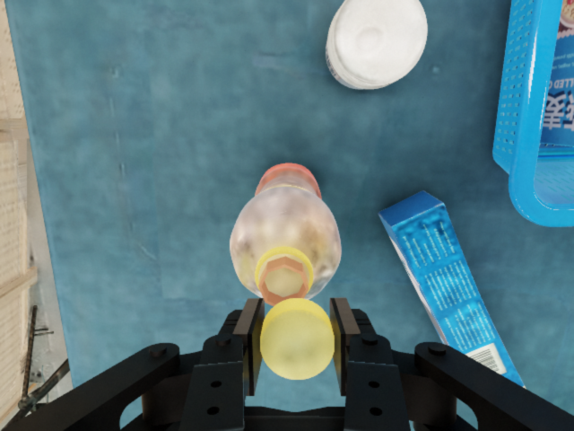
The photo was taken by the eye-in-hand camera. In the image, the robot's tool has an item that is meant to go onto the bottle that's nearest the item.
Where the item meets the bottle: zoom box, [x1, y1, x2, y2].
[230, 230, 390, 390]
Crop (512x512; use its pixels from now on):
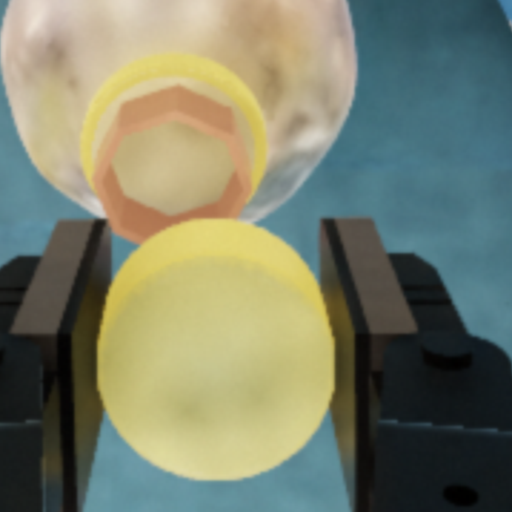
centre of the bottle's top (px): (172, 185)
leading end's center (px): (214, 321)
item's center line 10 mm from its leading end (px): (215, 357)
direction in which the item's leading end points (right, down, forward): [0.01, -0.13, 0.99]
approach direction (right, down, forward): [0.01, -0.28, 0.96]
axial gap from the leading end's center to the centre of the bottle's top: 22.2 mm
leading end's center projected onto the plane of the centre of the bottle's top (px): (212, 234)
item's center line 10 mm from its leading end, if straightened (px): (215, 368)

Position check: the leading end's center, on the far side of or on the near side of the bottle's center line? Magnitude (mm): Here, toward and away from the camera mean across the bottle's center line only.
far side, 8.1 mm

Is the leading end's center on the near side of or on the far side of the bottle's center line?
far side

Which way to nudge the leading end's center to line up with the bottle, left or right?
left

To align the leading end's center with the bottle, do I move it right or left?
left

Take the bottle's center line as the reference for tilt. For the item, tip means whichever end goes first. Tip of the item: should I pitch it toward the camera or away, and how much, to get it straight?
Toward, 8.5°
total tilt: 8.5°
